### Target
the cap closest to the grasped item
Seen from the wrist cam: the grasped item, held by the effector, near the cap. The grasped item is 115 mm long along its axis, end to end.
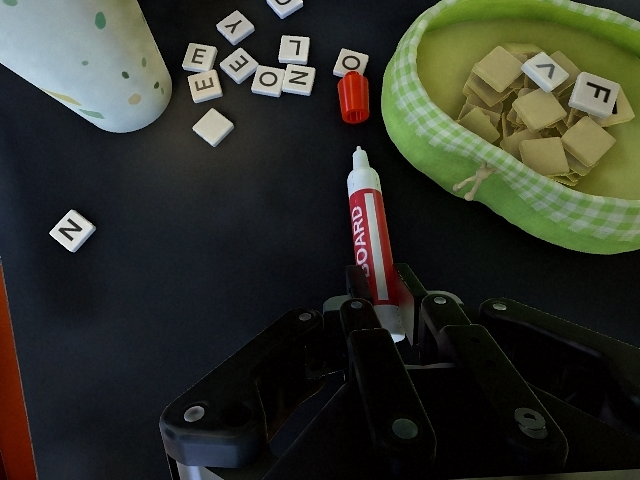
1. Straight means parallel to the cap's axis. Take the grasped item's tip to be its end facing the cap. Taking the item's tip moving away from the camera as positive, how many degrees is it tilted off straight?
16°

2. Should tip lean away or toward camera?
toward

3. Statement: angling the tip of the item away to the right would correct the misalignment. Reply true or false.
true

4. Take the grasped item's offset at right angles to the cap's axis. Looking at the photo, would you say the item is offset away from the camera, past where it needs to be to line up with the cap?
Yes

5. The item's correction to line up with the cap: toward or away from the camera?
Toward
